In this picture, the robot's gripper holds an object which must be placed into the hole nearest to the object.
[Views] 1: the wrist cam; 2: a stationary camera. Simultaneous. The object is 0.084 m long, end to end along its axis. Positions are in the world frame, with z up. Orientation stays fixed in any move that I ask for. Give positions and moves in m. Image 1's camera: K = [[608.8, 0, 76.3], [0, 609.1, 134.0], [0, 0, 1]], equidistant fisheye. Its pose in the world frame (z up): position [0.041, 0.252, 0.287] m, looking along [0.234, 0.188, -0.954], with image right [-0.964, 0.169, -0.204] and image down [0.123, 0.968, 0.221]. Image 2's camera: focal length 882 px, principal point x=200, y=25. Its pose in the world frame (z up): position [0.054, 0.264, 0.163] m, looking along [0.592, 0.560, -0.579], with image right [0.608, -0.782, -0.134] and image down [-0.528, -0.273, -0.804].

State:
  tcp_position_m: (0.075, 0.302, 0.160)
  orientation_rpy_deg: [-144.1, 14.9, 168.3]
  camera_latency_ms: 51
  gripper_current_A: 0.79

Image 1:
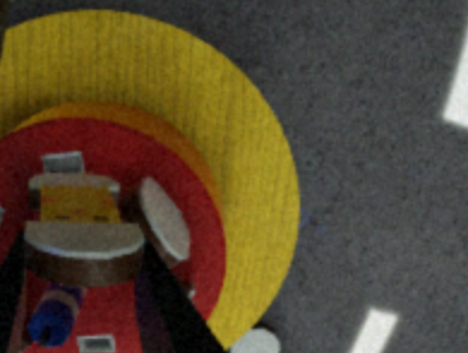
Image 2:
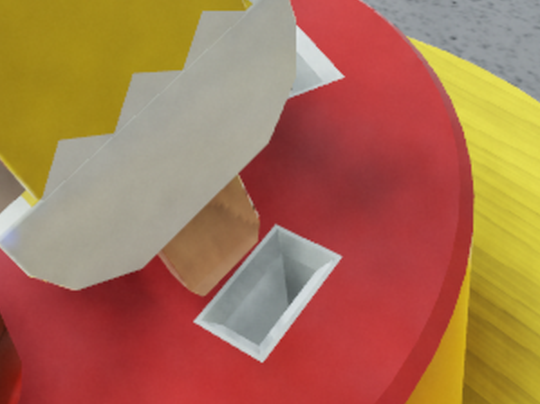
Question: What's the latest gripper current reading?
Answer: 0.79 A
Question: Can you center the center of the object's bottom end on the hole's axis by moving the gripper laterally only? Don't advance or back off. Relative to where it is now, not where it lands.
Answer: (0.003, -0.002, 0.000)
